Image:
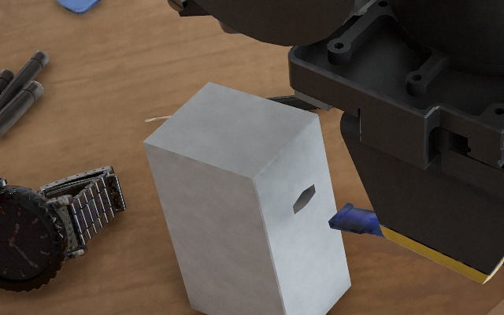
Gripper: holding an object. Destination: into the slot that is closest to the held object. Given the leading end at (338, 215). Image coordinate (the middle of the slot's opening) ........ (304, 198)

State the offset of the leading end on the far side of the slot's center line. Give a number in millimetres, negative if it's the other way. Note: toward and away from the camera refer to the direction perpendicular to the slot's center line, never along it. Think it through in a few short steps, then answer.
Leading end at (338, 215), slot at (304, 198)
Gap along the axis ≈ 17.6 mm
Pushed straight in, it lands at (295, 200)
Its miss has a component of 7.6 px to the near side
Scale that way ≈ 1.57 px/mm
Offset = 7.6 / 1.57 = 4.8 mm
Answer: -4.8

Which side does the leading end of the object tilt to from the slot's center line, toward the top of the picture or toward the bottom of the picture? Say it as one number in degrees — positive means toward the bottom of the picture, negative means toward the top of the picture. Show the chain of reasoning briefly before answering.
Leading end at (338, 215)
10 mm back along its center line: (362, 220)
If it were straight, that would be at (363, 223)
The difference has a component of 2.8 px toward the top of the picture
At about 3.09 px/mm, that's 2.8 / 3.09 = 0.9 mm
Its tail end leans asin(0.9 / 10) = 5° that way, so its leading end points toward the bottom of the picture
Answer: 5

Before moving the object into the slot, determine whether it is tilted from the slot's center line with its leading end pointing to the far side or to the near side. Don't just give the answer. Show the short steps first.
If it were straight, the object would be seen about 60° from end-on
It's seen about 53° from end-on
Its tail end leans 60 - 53 = 7° to the near side, so its leading end points to the far side
Answer: Far side
